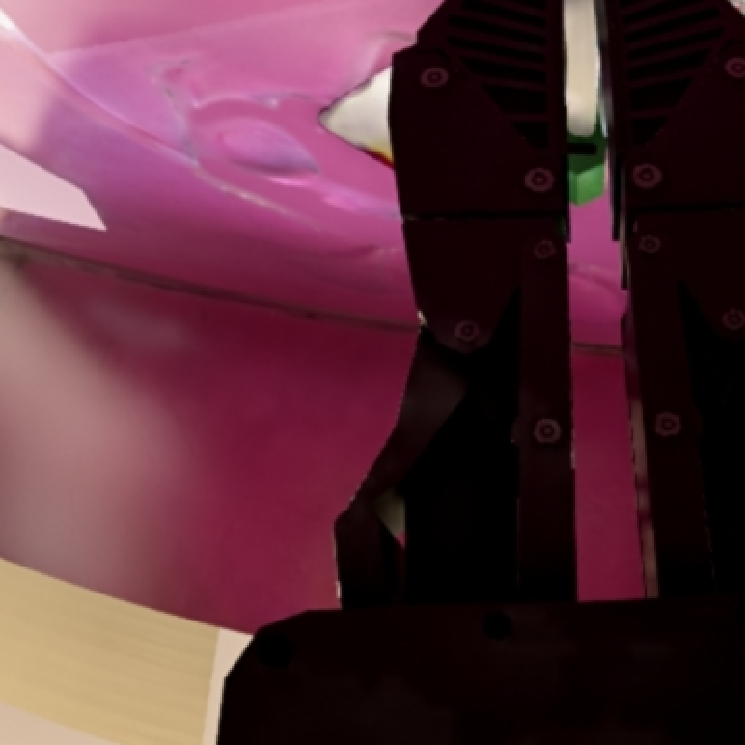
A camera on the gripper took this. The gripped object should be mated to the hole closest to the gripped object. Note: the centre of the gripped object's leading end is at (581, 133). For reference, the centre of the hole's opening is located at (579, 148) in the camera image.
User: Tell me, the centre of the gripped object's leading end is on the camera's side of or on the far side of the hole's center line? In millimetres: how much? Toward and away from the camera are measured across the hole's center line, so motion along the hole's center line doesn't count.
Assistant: 4.1 mm to the far side

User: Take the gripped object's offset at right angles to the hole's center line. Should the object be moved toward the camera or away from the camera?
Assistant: toward the camera

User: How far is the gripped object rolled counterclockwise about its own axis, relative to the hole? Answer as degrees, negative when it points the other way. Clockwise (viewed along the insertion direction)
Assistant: -3.8
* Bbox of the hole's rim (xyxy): [562, 142, 596, 155]
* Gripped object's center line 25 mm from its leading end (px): (581, 76)
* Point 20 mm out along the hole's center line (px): (579, 104)
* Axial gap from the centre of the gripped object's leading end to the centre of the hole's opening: 1.5 mm
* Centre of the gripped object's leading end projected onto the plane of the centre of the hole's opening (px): (581, 136)
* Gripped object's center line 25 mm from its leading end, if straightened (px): (581, 76)
